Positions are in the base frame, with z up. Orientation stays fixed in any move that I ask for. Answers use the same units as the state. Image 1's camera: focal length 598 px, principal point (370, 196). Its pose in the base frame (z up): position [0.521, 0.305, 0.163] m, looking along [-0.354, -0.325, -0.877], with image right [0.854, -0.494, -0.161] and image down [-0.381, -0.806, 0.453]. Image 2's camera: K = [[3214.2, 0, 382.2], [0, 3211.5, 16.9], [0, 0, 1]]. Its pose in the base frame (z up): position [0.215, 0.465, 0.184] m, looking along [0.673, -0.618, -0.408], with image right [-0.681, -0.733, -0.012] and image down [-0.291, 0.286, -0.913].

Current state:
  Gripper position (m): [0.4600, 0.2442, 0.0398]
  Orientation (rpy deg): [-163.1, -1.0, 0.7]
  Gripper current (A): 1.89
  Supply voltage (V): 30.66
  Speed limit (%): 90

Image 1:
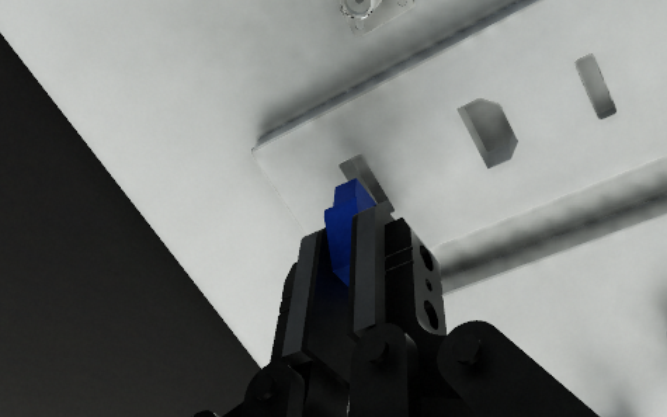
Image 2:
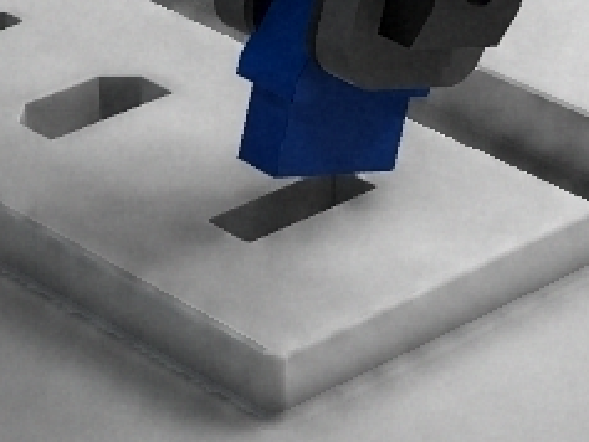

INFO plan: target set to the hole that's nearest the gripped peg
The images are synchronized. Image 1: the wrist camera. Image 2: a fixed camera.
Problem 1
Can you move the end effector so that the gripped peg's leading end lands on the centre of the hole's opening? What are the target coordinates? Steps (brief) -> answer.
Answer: Now at [0.4600, 0.2442, 0.0398]
Move by [0.0016, 0.0024, -0.0046]
x: 0.4600 + 0.0016 = 0.4616
y: 0.2442 + 0.0024 = 0.2466
z: 0.0398 - 0.0046 = 0.0352
=> [0.4616, 0.2466, 0.0352]
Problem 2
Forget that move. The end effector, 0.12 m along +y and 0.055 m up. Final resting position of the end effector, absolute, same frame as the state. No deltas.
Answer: [0.4600, 0.3642, 0.0948]
